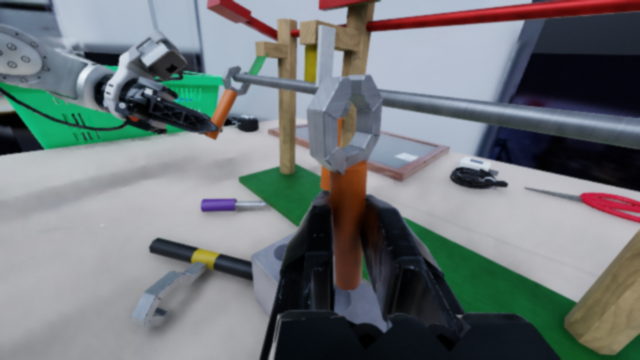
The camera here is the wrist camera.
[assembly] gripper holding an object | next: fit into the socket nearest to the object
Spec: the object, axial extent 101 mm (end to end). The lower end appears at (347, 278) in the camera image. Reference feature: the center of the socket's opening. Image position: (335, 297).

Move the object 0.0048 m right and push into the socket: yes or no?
No. That move goes the wrong way. Tilt the object's upper end 6.1° right and 2.2° away from the camera, pivoting on its lower end. Shift the object 0.0048 m left. Then push it straight in.
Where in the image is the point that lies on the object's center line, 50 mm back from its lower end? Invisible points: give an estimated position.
(347, 200)
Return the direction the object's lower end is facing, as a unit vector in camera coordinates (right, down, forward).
[0.05, 0.89, 0.45]
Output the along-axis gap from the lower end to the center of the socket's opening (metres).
0.0165 m
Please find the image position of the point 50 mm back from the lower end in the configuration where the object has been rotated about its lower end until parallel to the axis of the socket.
(359, 200)
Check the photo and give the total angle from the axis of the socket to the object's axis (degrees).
6.5°
